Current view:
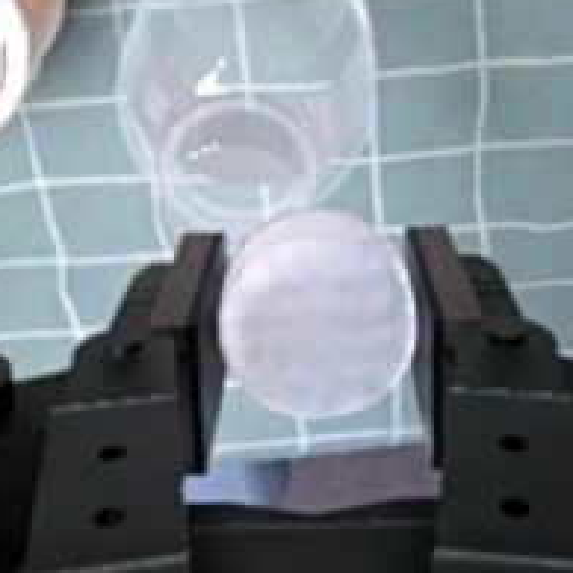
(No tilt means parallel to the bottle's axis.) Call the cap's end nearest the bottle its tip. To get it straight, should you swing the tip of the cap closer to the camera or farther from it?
closer

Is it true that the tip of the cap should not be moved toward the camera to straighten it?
No

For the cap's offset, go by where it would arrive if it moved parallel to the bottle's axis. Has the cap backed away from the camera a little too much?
Yes

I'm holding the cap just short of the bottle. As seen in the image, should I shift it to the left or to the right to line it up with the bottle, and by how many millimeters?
To the left, 14.7 mm

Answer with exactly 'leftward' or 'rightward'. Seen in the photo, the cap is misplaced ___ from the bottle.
rightward

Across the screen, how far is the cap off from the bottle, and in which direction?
14.7 mm to the right
